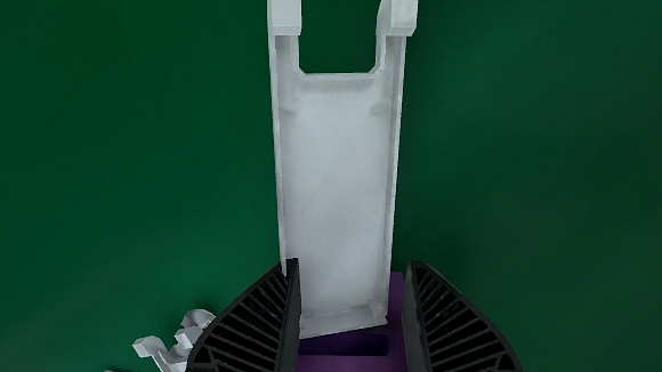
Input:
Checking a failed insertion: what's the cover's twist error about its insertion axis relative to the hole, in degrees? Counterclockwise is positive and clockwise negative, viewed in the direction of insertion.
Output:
15°
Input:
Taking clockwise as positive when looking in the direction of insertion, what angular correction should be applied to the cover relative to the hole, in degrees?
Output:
15°
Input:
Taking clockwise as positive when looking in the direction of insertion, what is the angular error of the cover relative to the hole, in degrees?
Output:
-15°
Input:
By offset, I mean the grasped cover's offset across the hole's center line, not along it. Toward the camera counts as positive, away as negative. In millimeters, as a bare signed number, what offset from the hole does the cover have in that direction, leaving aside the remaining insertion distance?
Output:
-6.1
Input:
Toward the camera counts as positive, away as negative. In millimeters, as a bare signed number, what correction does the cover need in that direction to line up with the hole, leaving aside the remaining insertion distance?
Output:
6.1
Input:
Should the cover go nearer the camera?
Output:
Yes
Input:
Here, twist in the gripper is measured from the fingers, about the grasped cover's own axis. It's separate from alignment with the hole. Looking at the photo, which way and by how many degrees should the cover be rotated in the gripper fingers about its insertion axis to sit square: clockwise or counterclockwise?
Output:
clockwise, 17°
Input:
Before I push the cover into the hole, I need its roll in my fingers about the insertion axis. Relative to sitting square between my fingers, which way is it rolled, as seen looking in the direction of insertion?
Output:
Counterclockwise
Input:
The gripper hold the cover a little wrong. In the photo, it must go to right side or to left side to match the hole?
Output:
Left side
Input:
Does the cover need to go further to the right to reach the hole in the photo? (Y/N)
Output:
N
